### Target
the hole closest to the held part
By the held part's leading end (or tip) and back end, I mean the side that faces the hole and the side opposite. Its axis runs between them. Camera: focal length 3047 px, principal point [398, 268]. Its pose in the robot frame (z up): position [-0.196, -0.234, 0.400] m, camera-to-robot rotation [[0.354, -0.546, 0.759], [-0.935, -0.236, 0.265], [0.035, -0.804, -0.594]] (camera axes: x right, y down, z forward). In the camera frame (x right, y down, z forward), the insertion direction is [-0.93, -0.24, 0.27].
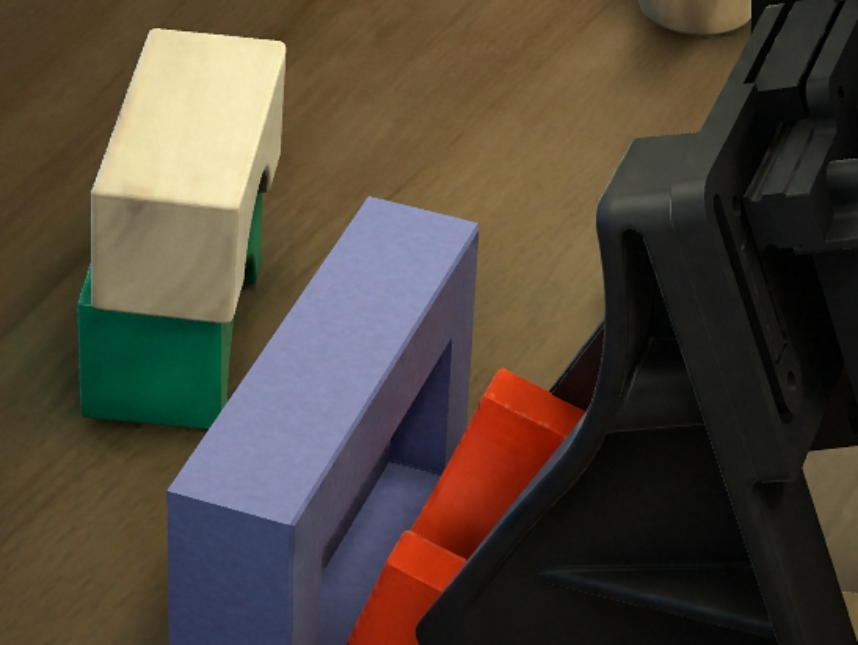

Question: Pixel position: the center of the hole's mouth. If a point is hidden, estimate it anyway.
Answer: [386, 512]
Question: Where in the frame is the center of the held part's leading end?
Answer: [418, 513]
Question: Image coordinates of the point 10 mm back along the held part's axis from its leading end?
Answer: [468, 539]
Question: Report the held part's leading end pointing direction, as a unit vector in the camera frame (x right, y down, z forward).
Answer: [-0.88, -0.47, 0.09]
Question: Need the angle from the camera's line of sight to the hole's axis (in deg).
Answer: 76 deg
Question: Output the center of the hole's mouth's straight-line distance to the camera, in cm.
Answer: 54.8 cm
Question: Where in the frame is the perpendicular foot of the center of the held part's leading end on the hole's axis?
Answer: [418, 521]
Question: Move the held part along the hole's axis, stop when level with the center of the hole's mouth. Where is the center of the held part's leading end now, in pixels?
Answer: [386, 504]
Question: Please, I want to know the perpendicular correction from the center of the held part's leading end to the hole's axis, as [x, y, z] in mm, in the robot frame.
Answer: [0.2, 0.0, -2.1]
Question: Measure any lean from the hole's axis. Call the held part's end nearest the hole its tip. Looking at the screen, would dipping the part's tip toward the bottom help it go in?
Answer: Yes
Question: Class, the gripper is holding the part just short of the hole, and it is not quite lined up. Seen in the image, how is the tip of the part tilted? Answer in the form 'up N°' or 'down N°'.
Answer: up 13°
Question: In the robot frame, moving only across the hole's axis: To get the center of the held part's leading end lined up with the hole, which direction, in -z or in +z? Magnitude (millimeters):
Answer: -z, 2.1 mm
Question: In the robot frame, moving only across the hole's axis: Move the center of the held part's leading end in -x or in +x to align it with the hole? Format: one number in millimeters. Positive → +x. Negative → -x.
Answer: 0.2
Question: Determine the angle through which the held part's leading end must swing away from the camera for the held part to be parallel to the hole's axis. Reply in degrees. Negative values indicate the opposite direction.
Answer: 11
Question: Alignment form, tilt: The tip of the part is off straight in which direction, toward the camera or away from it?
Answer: The tip is off straight by 11° toward the camera.
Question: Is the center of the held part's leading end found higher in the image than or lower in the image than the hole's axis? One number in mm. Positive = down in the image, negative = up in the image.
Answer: -1.4
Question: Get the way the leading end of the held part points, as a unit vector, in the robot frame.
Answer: [0.01, 0.96, 0.29]
